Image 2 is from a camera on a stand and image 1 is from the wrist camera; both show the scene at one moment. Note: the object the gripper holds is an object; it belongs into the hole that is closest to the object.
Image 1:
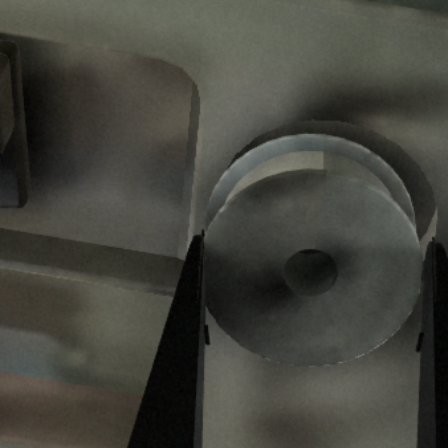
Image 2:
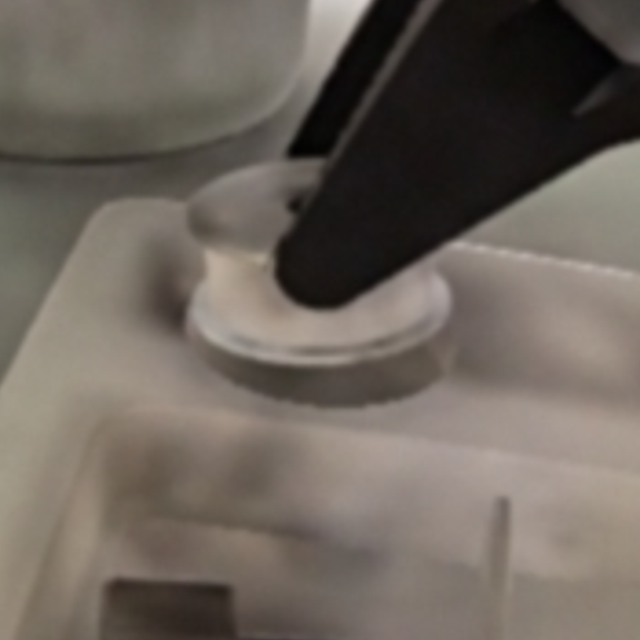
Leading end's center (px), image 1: [309, 230]
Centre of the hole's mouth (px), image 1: [325, 217]
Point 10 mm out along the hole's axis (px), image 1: [318, 265]
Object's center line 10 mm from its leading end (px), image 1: [310, 271]
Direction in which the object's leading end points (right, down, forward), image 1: [0.01, -0.50, 0.86]
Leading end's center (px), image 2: [321, 305]
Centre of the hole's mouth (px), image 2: [321, 327]
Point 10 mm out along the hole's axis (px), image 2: [332, 241]
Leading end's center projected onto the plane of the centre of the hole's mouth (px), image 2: [317, 335]
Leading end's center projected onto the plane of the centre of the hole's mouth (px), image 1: [312, 213]
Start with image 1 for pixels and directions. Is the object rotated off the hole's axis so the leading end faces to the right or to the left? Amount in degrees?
5° left
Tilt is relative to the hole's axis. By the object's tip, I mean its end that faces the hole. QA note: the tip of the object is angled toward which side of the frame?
Left
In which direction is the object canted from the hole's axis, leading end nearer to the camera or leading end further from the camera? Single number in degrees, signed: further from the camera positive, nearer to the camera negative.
8
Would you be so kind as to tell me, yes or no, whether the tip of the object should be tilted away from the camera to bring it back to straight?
No
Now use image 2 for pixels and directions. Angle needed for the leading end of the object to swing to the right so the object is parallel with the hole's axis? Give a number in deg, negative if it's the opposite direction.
-8
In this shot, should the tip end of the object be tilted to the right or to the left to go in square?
It should be tilted to the left.
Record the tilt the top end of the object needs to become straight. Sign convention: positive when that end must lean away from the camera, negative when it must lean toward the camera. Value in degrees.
-5°
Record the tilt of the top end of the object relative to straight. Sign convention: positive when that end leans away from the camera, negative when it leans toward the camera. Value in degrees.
5°
